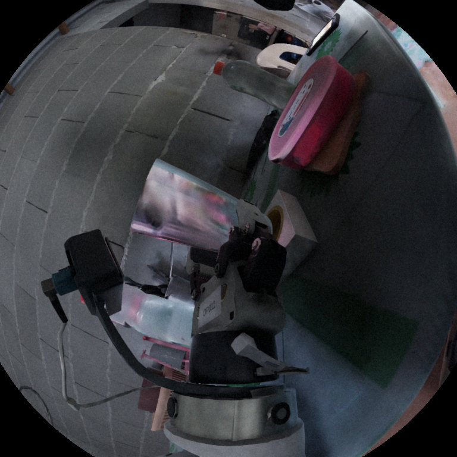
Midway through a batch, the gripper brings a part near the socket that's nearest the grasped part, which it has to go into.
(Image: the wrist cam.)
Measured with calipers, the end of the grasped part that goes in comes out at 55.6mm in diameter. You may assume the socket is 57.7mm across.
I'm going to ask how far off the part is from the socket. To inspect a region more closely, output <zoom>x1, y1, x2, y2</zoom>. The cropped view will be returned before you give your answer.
<zoom>80, 160, 280, 360</zoom>
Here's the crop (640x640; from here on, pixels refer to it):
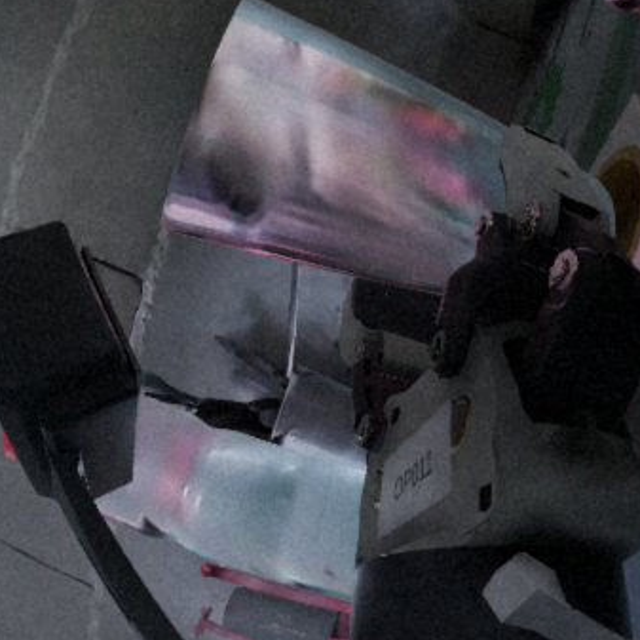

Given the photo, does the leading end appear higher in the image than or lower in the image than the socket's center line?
lower

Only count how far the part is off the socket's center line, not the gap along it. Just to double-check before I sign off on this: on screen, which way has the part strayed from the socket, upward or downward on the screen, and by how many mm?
Downward, 9.1 mm

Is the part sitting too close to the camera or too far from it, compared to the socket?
Too close

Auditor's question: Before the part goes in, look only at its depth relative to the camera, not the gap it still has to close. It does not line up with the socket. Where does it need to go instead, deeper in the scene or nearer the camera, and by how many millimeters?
Deeper in the scene, 3.8 mm

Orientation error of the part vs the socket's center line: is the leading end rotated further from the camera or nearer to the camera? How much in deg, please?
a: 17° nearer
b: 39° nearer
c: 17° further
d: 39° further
c

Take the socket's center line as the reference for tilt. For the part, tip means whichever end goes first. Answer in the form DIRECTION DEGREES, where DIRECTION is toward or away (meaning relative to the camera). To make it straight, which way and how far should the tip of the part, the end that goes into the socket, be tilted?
toward 17
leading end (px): x=567, y=245
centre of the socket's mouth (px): x=601, y=230
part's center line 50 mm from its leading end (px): x=450, y=201
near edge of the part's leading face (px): x=610, y=262
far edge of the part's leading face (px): x=532, y=230
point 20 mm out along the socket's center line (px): x=553, y=213
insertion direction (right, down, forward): [0.93, 0.32, 0.17]
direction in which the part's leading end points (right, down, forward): [0.84, 0.30, 0.46]
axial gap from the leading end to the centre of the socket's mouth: 12.2 mm
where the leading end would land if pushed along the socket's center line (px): x=596, y=255
